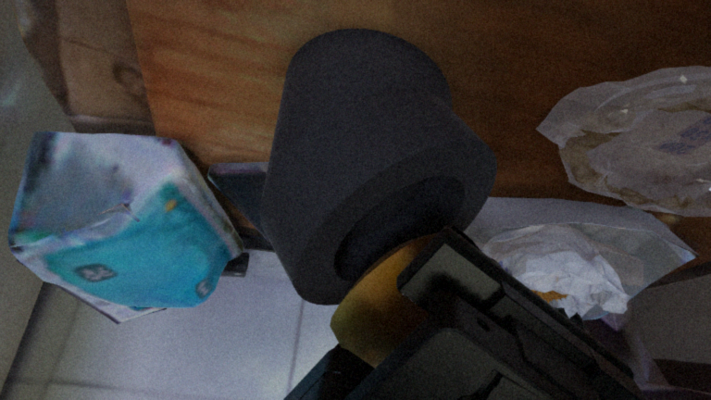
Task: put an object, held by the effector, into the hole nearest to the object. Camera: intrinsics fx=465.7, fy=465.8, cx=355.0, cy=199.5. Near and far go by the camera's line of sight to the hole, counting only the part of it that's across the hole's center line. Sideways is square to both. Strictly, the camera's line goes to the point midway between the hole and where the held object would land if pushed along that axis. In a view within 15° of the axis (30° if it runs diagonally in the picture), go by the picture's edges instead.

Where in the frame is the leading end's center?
[385, 277]

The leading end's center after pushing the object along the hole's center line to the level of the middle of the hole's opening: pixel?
[373, 258]

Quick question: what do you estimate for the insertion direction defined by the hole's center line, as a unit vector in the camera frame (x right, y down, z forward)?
[-0.49, -0.70, 0.52]

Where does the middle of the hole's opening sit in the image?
[401, 232]

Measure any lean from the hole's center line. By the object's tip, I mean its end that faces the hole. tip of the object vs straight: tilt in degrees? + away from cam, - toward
-4°

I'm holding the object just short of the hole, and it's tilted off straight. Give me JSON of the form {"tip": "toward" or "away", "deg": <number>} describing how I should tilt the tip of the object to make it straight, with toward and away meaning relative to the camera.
{"tip": "away", "deg": 4}

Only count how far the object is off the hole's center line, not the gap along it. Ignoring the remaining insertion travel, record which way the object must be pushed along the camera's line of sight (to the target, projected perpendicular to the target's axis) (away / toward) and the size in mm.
Toward, 4.7 mm

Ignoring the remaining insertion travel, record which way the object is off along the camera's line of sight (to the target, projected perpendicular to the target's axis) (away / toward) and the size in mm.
Away, 4.7 mm

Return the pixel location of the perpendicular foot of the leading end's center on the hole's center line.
[415, 251]

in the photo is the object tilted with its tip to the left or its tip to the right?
left

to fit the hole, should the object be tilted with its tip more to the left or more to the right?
right

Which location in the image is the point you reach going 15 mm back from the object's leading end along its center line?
[408, 303]

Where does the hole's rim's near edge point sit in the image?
[382, 199]

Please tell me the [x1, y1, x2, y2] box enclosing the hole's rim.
[333, 175, 464, 282]

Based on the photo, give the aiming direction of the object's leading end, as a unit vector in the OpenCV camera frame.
[-0.60, -0.66, 0.46]
